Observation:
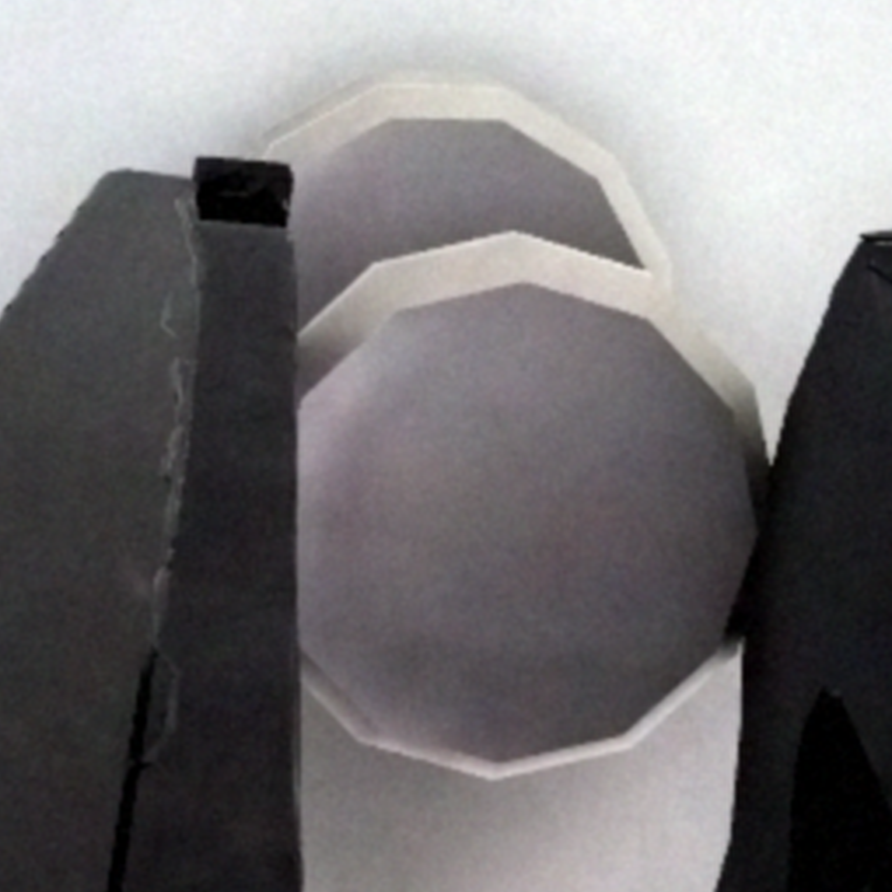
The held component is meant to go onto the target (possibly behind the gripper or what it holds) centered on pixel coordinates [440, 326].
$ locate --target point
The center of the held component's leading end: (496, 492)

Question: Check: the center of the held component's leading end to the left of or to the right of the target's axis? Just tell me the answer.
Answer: Right
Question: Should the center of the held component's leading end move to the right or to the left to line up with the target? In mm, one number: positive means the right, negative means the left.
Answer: -1.2
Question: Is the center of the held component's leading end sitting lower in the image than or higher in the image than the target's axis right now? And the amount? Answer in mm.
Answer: 4.0 mm lower
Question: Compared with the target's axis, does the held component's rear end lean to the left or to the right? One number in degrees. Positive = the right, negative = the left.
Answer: 1.1
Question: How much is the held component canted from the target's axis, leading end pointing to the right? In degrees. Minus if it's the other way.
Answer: -1.1
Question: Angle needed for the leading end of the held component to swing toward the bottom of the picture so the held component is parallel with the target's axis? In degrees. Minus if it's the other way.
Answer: 2.3
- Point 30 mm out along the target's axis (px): (519, 485)
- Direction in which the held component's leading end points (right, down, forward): [-0.03, -0.18, 0.98]
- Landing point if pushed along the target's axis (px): (475, 444)
